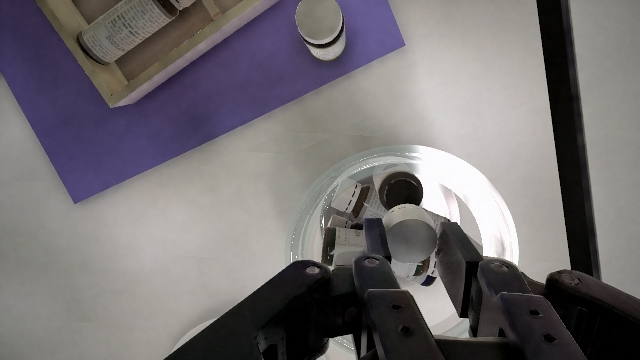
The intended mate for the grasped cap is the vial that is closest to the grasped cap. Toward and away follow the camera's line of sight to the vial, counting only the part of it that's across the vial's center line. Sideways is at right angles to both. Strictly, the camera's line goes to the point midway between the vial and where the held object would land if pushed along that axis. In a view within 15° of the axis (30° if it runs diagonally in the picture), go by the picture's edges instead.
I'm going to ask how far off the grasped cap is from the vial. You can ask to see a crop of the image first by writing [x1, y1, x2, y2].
[350, 160, 450, 260]
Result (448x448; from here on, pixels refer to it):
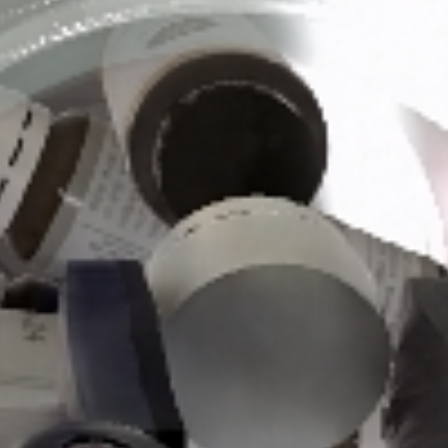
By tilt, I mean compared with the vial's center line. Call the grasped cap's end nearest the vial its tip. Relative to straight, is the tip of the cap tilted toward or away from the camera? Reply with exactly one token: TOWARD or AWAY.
TOWARD
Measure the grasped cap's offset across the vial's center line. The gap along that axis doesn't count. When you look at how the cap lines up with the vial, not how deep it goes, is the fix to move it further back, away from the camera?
No
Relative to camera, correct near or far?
Near
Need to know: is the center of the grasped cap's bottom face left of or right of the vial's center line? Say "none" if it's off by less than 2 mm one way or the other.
Left
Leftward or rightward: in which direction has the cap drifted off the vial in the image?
Leftward
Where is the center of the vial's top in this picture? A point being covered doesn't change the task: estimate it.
[238, 167]
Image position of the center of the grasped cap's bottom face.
[250, 291]
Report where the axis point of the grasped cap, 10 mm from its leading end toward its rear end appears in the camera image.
[265, 346]
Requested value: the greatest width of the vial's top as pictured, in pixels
163 px
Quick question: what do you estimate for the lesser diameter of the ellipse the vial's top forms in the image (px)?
153 px
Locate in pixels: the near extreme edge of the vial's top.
[203, 97]
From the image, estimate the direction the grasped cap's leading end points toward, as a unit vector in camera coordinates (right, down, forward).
[0.06, -0.40, 0.92]
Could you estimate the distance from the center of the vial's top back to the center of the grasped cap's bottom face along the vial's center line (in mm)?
35.5 mm
